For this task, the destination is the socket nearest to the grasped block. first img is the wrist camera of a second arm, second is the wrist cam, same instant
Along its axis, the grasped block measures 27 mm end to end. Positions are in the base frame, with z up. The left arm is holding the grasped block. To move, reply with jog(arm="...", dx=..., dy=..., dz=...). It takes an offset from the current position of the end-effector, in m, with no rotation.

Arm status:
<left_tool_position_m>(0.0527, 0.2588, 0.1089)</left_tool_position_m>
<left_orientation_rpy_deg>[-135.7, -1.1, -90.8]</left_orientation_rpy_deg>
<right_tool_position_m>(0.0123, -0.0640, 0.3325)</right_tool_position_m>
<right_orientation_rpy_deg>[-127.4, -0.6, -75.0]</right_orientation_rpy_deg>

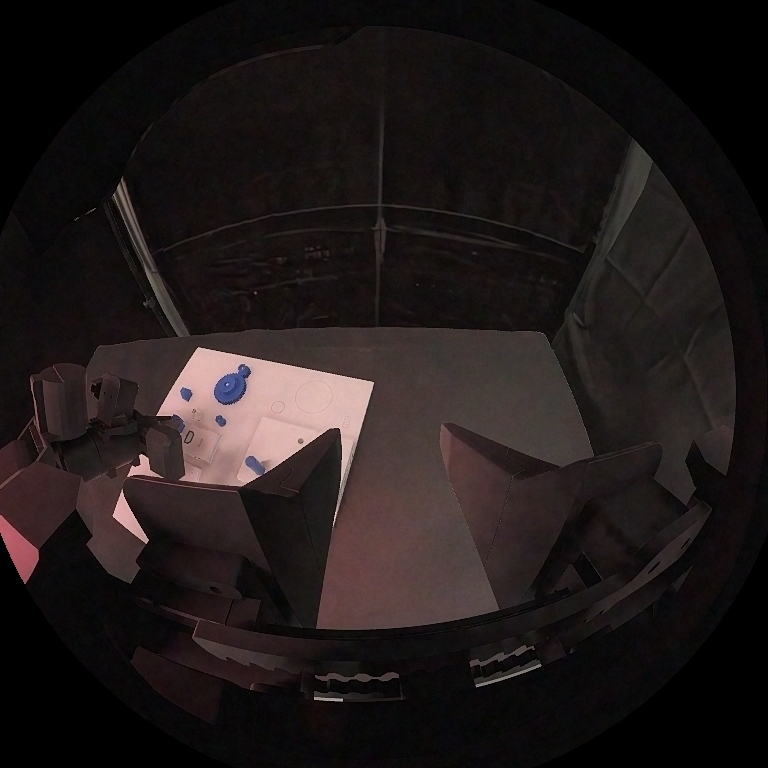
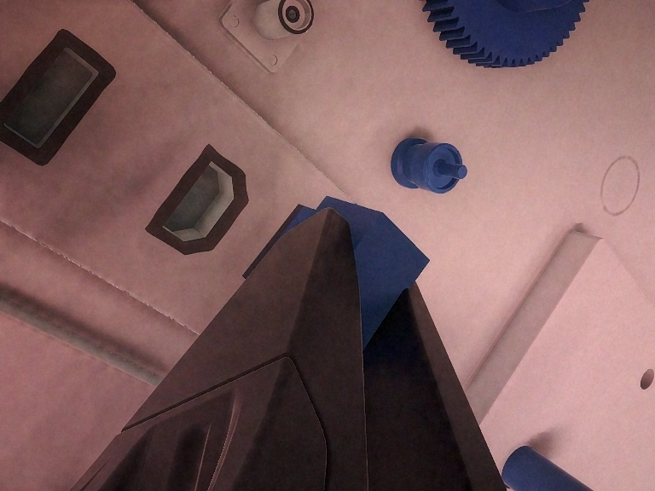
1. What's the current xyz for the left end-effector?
(0.0527, 0.2588, 0.1089)
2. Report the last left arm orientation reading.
[-135.7, -1.1, -90.8]
